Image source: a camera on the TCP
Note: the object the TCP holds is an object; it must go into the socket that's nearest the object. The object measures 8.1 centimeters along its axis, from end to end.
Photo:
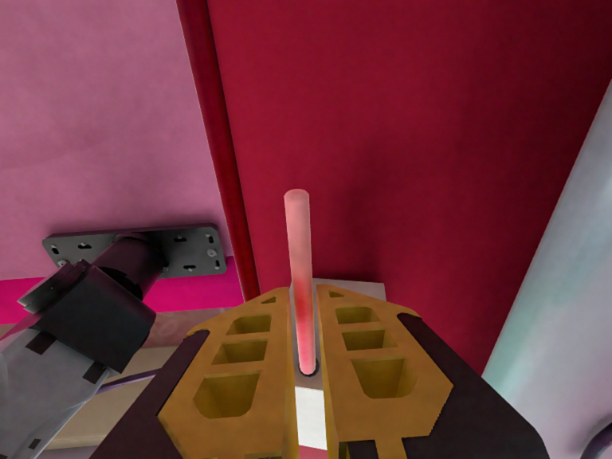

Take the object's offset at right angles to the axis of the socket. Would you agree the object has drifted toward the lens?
Yes
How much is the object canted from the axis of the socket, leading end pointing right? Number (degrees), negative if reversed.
0
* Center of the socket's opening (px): (308, 365)
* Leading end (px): (307, 366)
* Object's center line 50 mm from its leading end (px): (301, 278)
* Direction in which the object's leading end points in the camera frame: [0.04, 0.86, 0.50]
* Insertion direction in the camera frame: [0.05, 0.86, 0.50]
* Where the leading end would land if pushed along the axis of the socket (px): (308, 372)
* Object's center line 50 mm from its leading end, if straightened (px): (300, 278)
